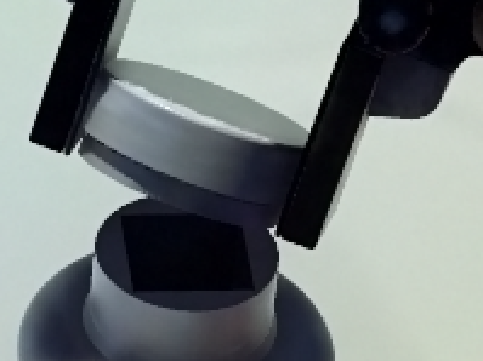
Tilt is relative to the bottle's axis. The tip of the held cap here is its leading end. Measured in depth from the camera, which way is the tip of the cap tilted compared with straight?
Toward the camera
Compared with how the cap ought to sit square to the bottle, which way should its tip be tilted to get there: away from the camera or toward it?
Away from the camera
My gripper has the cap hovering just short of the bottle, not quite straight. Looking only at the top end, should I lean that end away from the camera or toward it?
Toward the camera.
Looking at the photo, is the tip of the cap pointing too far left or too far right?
It's pointing too far left.
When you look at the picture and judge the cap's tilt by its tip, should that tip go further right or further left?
The tip should go further right.
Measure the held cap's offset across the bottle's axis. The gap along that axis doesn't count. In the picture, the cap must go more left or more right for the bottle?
More right
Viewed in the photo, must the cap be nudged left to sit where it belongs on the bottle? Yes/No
No
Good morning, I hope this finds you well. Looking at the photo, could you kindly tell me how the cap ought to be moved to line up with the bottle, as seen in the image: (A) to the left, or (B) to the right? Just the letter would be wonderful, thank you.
B
